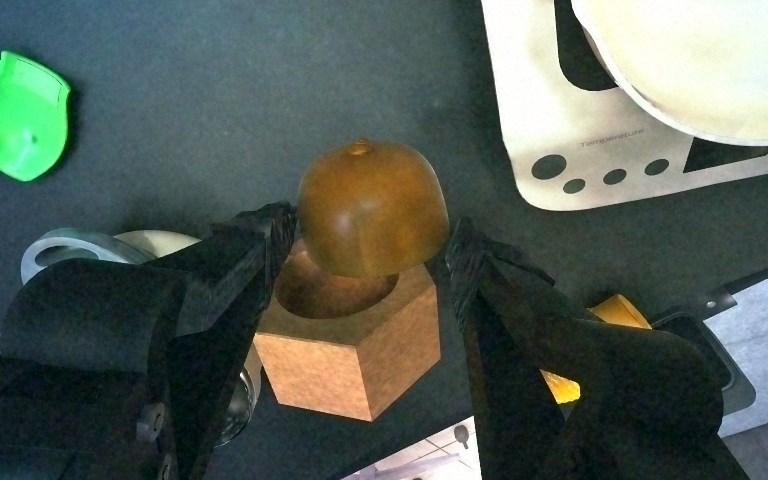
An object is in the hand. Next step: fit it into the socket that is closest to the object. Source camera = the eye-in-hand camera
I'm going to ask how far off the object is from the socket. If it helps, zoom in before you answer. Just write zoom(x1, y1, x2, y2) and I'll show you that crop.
zoom(210, 80, 610, 480)
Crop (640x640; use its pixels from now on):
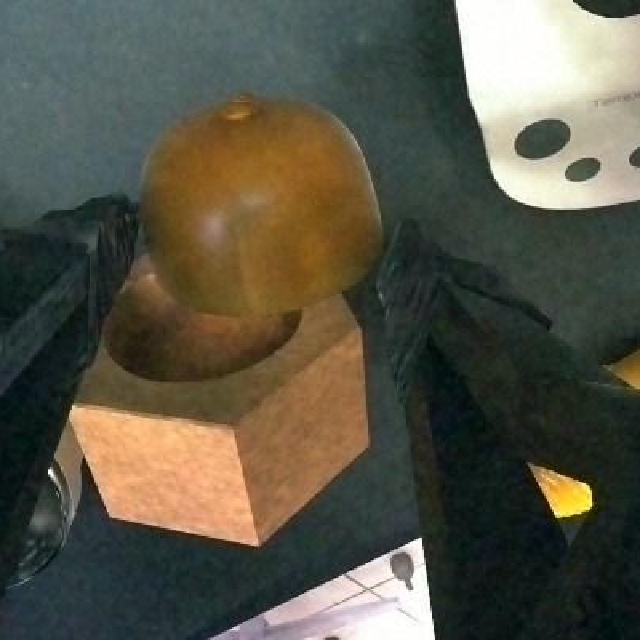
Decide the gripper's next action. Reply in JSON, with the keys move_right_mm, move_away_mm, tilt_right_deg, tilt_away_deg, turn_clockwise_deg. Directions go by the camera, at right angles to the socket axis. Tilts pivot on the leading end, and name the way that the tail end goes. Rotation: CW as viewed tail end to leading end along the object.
{"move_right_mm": -16.5, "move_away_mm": 25.8, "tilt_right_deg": 1, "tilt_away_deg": 1, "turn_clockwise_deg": 0}
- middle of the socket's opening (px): [203, 312]
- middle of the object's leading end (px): [267, 247]
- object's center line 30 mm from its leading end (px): [244, 106]
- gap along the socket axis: 32.7 mm
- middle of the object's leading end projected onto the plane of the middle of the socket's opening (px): [285, 367]
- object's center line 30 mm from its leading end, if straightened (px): [245, 104]
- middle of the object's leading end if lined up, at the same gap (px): [177, 200]
